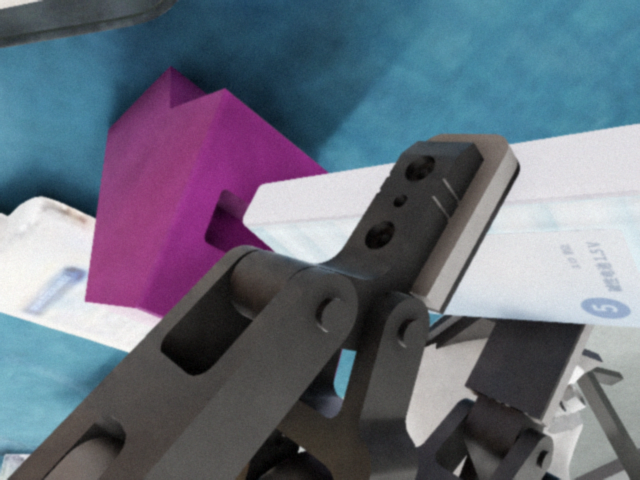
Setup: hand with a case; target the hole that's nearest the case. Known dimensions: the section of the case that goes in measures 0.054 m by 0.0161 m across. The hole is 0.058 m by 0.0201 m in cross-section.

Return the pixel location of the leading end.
[300, 249]

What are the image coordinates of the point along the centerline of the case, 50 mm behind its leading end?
[429, 247]

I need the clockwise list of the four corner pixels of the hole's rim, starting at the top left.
[223, 187], [329, 256], [315, 302], [202, 240]

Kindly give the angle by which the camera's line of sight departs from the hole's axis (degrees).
41.3°

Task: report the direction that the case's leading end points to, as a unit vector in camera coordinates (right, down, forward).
[-0.73, 0.03, 0.68]

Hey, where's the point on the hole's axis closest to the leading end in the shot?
[308, 248]

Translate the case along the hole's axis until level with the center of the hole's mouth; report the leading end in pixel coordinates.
[265, 250]

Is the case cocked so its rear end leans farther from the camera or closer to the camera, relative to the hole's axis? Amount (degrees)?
farther, 0.7°

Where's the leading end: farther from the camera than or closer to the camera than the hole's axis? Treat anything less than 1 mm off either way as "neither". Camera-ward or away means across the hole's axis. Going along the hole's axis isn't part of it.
closer

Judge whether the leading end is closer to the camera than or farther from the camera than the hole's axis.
closer

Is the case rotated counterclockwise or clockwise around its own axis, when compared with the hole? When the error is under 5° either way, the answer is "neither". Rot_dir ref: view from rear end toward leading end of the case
clockwise

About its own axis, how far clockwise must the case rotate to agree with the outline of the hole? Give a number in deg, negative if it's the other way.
-8.6
